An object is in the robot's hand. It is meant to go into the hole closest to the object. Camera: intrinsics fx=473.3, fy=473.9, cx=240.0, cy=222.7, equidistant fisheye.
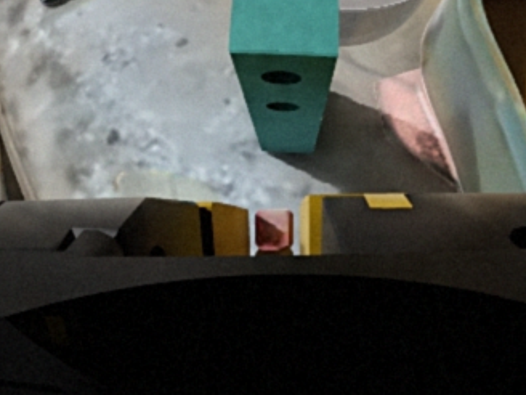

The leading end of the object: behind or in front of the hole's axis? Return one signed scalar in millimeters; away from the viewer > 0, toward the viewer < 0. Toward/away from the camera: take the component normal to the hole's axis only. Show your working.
Leading end at (274, 209), hole at (281, 77)
Gap along the axis ≈ 28.5 mm
Pushed straight in, it lands at (280, 80)
Its miss has a component of 2.9 px away from the viewer
Scale that way ≈ 1.49 px/mm
Offset = 2.9 / 1.49 = 1.9 mm
Answer: 1.9
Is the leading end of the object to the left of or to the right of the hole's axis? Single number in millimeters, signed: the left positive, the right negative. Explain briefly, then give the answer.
Leading end at (274, 209), hole at (281, 77)
Gap along the axis ≈ 28.5 mm
Pushed straight in, it lands at (280, 80)
Its miss has a component of 0.4 px to the left
Scale that way ≈ 4.58 px/mm
Offset = 0.4 / 4.58 = 0.1 mm
Answer: 0.1
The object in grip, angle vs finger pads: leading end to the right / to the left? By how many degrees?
0 deg
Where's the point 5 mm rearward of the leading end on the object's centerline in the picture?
(274, 233)
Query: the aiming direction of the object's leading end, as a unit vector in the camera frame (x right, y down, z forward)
[-0.02, -1.00, -0.08]
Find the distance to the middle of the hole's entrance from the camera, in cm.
10.4 cm
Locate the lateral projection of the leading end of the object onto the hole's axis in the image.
(274, 209)
